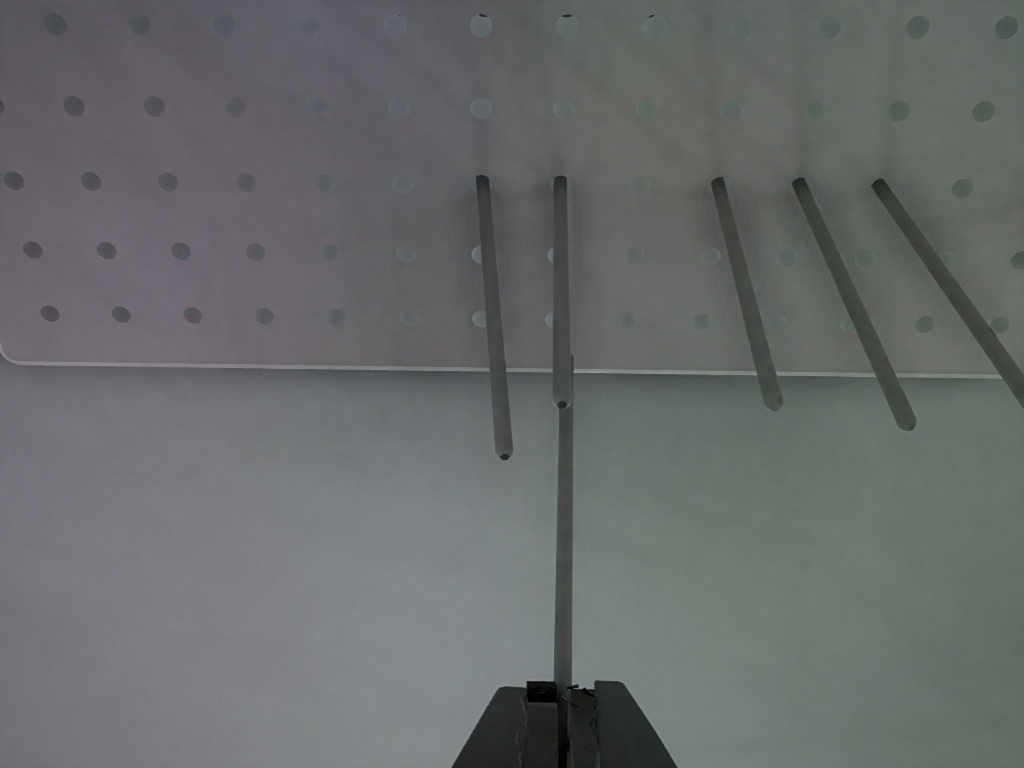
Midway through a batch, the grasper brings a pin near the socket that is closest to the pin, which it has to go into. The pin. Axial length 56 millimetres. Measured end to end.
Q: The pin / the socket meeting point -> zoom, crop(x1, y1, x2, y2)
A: crop(450, 200, 790, 540)
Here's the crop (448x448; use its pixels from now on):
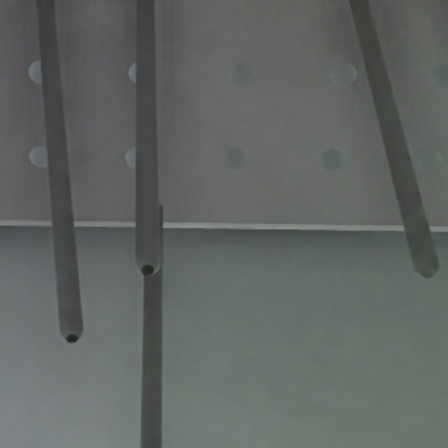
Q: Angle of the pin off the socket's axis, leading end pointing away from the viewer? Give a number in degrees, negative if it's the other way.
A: -8
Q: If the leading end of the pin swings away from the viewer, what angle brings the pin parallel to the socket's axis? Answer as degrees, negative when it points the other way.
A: 8
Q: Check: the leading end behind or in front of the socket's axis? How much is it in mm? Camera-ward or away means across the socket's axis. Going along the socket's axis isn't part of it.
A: In front, 2.3 mm
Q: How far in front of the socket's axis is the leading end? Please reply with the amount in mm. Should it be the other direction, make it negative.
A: 2.3
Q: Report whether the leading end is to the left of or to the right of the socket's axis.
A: Right
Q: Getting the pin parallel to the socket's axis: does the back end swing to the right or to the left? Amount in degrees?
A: Right, 1 degree
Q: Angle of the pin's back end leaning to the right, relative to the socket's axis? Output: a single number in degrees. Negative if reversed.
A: -1
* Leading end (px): [154, 204]
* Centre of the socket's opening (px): [138, 157]
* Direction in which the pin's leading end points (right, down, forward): [0.05, -0.67, 0.74]
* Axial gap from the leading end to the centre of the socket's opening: 12.6 mm
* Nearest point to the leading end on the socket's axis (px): [138, 225]
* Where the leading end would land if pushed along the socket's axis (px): [153, 137]
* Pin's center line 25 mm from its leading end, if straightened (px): [157, 375]
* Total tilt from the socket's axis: 8 degrees
